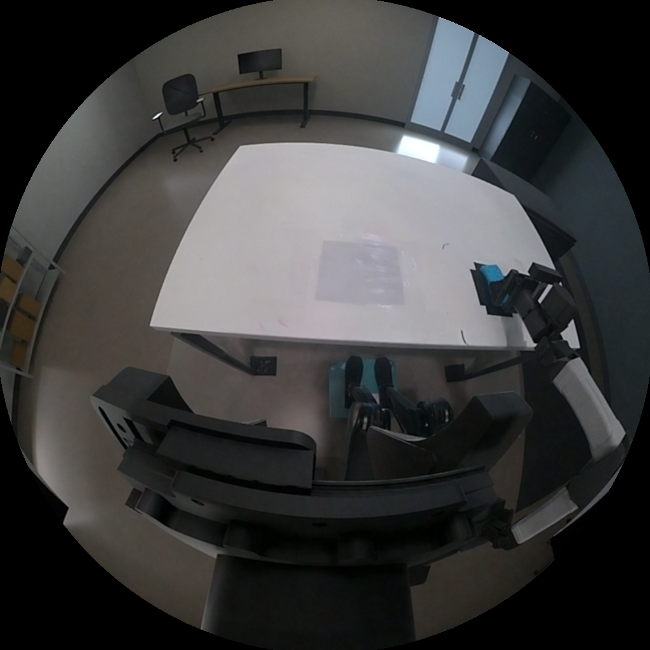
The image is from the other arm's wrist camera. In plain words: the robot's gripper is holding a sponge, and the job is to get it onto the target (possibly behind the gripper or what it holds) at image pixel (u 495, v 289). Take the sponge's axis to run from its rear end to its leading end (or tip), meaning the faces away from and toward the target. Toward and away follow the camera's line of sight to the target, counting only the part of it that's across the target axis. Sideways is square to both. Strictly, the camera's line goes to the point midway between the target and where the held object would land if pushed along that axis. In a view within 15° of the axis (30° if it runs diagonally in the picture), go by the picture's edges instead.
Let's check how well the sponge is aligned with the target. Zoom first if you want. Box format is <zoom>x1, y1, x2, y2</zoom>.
<zoom>440, 230, 560, 350</zoom>
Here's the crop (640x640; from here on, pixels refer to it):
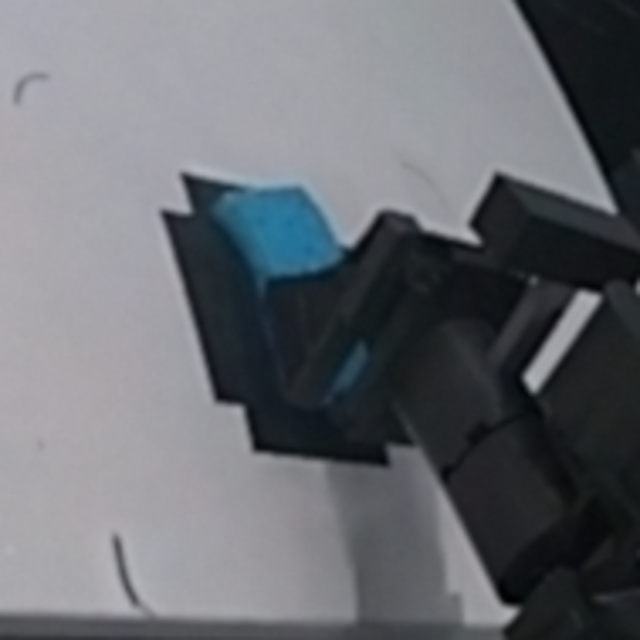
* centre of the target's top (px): [294, 317]
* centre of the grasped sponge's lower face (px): [294, 300]
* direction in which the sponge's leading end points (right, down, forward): [-0.06, 0.36, 0.93]
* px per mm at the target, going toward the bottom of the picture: 2.0
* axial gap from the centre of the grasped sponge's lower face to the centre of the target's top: 2.1 mm
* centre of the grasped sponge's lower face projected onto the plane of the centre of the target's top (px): [292, 302]
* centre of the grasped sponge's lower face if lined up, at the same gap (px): [296, 315]
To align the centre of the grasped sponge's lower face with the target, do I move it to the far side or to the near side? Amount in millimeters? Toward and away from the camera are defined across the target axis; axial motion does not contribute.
Unclear from this view: somewhere between 13.0 mm to the near side and 0.0 mm. A closer look or another angle would help.
